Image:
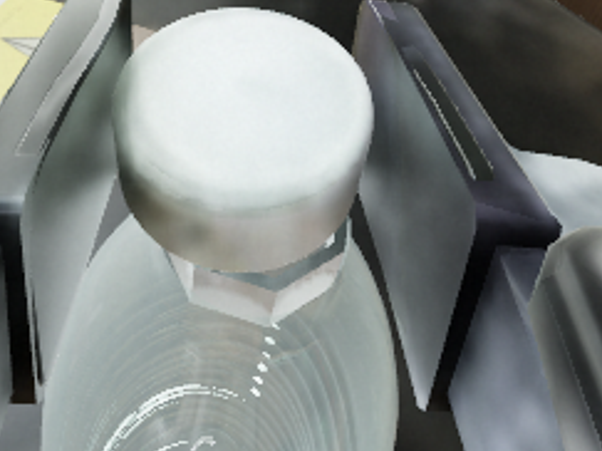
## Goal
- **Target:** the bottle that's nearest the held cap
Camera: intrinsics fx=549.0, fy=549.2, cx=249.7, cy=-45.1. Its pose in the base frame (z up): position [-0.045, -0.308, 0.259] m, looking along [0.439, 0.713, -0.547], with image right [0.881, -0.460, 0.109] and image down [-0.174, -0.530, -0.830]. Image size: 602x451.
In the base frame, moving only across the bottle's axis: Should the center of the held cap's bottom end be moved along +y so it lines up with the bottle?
no

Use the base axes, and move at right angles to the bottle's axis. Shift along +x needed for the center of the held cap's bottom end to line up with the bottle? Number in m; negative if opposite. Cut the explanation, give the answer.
0.001

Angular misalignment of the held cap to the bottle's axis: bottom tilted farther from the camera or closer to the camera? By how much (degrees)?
farther, 1 deg

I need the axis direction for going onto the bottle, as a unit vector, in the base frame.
[0.00, 0.00, -1.00]

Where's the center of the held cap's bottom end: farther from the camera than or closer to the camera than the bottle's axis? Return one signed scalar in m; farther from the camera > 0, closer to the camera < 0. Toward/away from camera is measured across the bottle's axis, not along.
0.002

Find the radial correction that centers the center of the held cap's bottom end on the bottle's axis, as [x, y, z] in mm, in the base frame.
[1.3, -3.5, 0.0]

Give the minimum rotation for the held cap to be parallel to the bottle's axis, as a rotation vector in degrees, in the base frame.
[1, 3, 0]

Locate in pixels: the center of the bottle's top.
(259, 187)

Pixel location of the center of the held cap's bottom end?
(239, 151)

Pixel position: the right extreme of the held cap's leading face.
(359, 170)

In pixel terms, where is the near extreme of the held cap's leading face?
(216, 272)

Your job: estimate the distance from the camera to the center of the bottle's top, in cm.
7.4 cm

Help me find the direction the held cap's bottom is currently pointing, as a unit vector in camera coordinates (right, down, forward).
[-0.05, 0.83, 0.56]

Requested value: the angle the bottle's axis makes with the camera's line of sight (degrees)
34 deg

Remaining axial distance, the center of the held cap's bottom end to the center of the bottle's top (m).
0.003 m

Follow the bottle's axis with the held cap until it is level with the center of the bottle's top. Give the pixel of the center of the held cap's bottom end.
(237, 168)

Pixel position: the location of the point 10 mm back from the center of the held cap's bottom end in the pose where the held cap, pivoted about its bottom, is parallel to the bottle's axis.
(248, 96)

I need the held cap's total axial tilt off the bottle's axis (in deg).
4 deg
